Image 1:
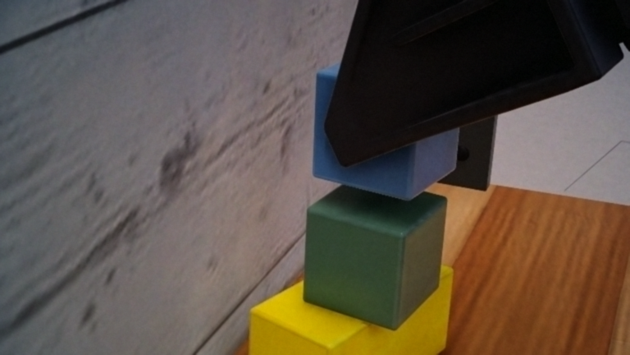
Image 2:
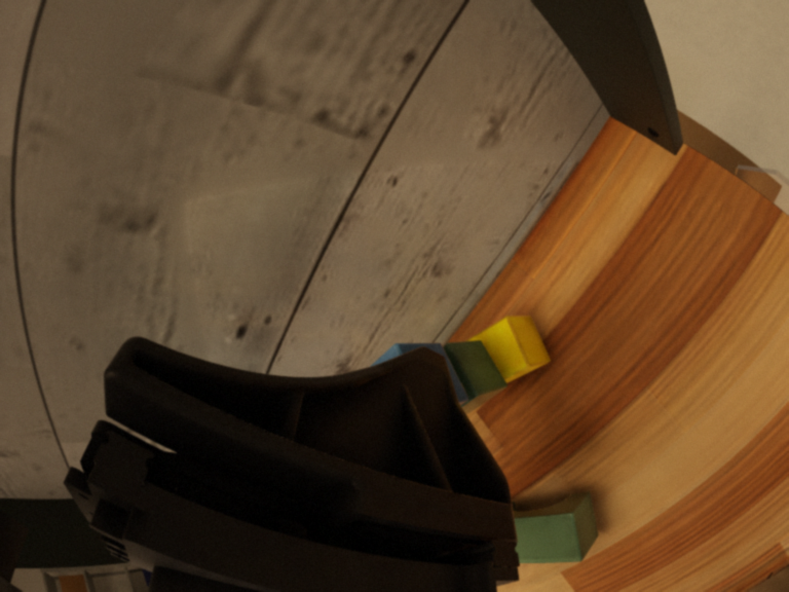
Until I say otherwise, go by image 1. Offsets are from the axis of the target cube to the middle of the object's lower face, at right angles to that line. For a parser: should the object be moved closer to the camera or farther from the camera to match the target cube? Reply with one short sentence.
It should be moved closer to the camera.
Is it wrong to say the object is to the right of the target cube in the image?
No
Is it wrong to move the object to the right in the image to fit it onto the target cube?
Yes
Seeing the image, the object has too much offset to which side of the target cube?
The right
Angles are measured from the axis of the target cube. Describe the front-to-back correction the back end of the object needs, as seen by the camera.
Leaning toward the camera
